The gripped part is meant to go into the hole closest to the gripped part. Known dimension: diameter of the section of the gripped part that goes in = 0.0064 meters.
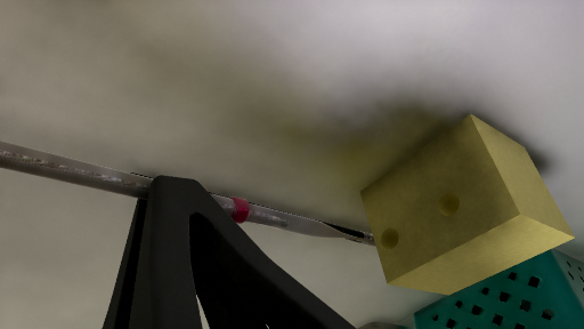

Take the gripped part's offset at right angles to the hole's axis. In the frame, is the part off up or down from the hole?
down
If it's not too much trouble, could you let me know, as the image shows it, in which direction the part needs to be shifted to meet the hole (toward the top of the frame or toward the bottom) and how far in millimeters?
Toward the top of the frame, 3.4 mm
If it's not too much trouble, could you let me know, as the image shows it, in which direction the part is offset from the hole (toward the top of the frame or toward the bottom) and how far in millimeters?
Toward the bottom of the frame, 3.4 mm
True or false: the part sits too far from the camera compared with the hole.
True
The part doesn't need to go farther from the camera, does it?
No, it doesn't.
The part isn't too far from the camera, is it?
Yes, it is.
